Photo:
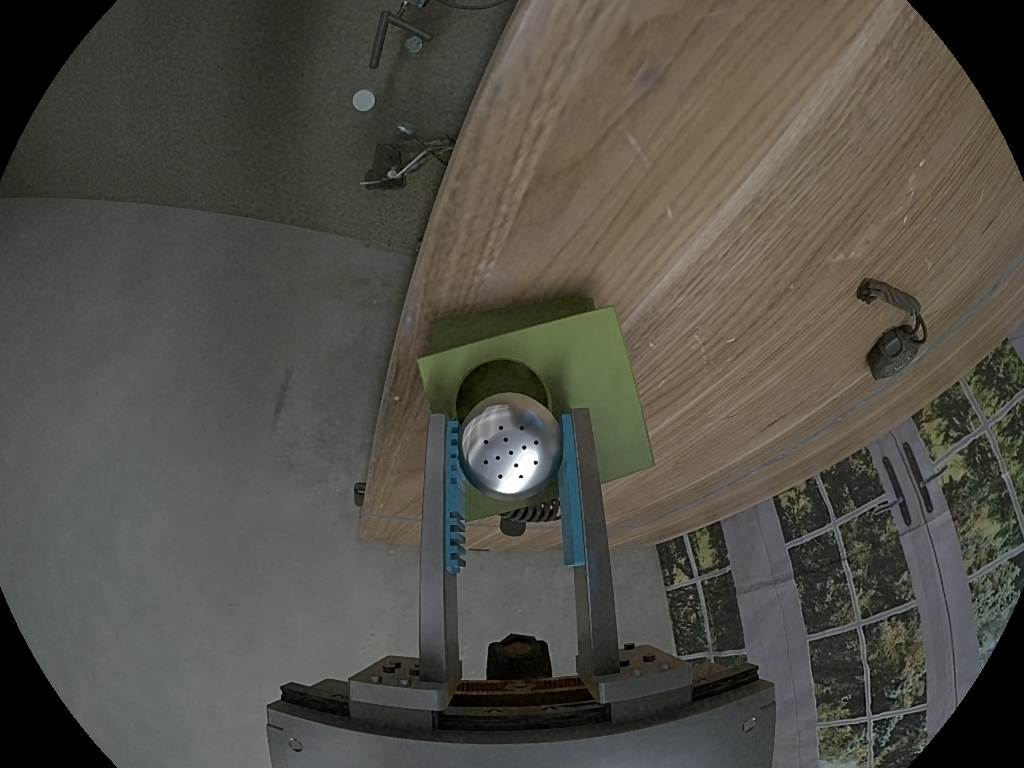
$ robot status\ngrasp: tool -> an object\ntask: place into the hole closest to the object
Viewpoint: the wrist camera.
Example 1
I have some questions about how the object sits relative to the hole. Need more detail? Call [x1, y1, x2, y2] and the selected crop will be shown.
[340, 250, 630, 540]
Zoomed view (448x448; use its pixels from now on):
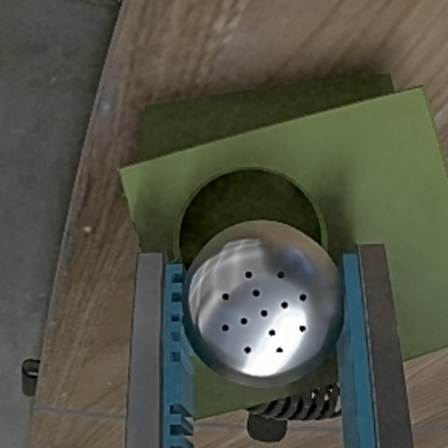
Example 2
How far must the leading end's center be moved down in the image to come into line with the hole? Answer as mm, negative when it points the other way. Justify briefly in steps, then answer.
Leading end at [261, 294], hole at [250, 244]
Gap along the axis ≈ 11.4 mm
Pushed straight in, it lands at [260, 286]
Its miss has a component of 42.6 px down in the image
Scale that way ≈ 4.06 px/mm
Offset = 42.6 / 4.06 = 10.5 mm
So: -10.5
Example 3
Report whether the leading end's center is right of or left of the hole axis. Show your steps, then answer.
Leading end at [261, 294], hole at [250, 244]
Gap along the axis ≈ 11.4 mm
Pushed straight in, it lands at [260, 286]
Its miss has a component of 9.7 px right
Scale that way ≈ 4.09 px/mm
Offset = 9.7 / 4.09 = 2.4 mm
So: Right
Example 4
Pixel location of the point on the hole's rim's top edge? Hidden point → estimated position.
[250, 166]
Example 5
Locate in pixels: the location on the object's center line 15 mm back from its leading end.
[263, 306]
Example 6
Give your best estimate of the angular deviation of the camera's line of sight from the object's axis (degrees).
10
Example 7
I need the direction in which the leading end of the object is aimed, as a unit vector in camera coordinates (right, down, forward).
[-0.03, -0.02, 1.00]
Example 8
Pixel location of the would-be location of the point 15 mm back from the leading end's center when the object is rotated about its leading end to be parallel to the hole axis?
[262, 305]
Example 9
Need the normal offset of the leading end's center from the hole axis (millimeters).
10.8
